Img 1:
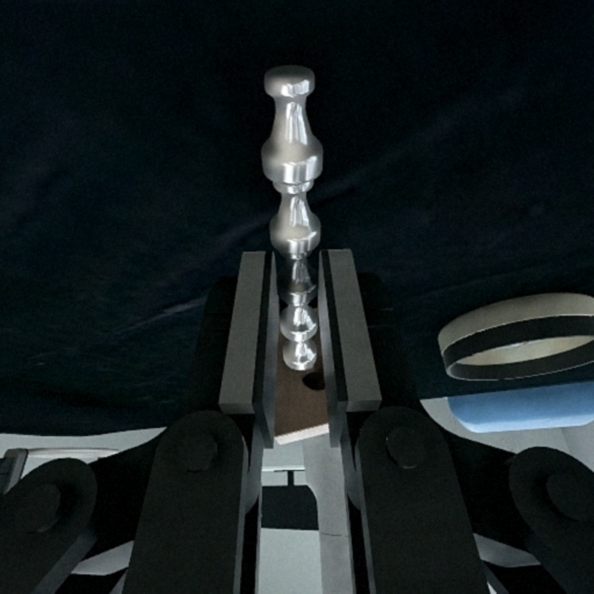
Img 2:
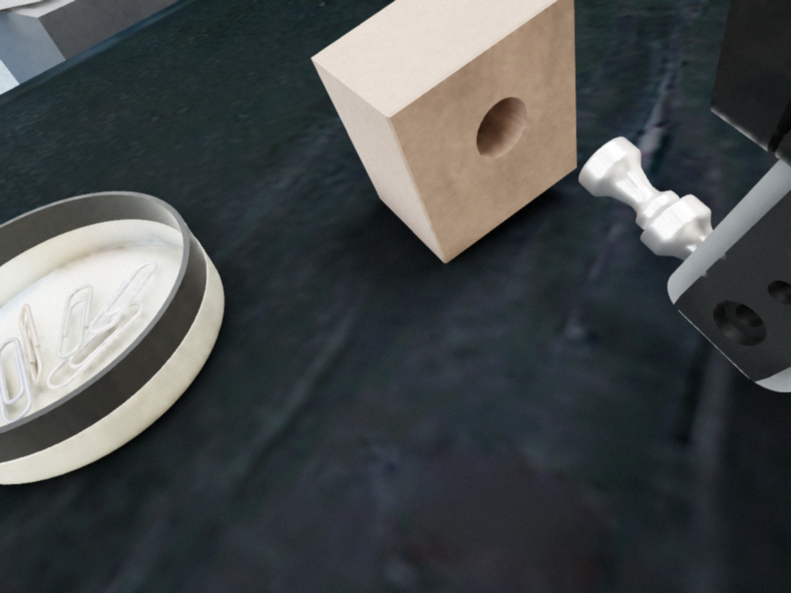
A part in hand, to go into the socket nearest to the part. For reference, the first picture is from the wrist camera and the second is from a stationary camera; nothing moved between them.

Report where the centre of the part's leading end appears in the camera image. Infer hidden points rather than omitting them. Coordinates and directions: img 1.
(300, 356)
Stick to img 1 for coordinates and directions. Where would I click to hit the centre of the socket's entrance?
(317, 372)
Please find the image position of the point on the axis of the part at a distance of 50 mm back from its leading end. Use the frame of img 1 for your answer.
(295, 234)
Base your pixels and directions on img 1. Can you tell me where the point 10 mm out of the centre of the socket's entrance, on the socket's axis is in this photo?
(318, 365)
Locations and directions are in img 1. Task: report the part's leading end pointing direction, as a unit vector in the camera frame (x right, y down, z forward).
[0.03, 0.67, 0.75]
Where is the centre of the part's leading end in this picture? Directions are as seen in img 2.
(600, 160)
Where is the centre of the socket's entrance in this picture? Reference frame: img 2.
(502, 129)
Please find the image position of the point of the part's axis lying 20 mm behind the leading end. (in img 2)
(681, 231)
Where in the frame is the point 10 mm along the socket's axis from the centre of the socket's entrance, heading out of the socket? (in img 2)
(533, 148)
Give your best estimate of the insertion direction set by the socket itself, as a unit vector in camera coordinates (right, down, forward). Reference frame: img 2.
[-0.51, -0.61, 0.61]
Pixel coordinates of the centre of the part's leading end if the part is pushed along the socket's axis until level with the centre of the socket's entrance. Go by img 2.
(526, 117)
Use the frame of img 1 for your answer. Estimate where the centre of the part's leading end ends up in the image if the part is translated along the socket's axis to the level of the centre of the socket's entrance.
(300, 373)
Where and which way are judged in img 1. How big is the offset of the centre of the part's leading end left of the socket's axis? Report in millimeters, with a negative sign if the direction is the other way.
6.6
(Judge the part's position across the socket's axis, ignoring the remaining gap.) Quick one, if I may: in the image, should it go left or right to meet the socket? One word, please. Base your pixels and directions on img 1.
right
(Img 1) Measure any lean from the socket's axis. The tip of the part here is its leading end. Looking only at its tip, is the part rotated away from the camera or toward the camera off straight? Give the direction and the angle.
Toward the camera, 14°
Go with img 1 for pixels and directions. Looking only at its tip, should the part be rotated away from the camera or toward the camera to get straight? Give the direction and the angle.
Away from the camera, 14°
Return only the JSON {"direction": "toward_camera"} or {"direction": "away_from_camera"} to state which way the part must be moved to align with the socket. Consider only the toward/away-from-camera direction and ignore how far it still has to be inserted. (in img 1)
{"direction": "away_from_camera"}
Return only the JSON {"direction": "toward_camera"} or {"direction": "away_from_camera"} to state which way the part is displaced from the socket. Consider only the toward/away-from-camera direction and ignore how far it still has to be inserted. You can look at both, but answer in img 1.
{"direction": "toward_camera"}
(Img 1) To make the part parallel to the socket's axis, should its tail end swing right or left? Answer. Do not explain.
right
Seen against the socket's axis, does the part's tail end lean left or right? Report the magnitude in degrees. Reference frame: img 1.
left, 2 deg
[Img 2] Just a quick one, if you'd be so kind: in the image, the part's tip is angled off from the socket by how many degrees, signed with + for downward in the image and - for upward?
-10°
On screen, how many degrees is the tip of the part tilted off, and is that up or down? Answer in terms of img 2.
10°, up
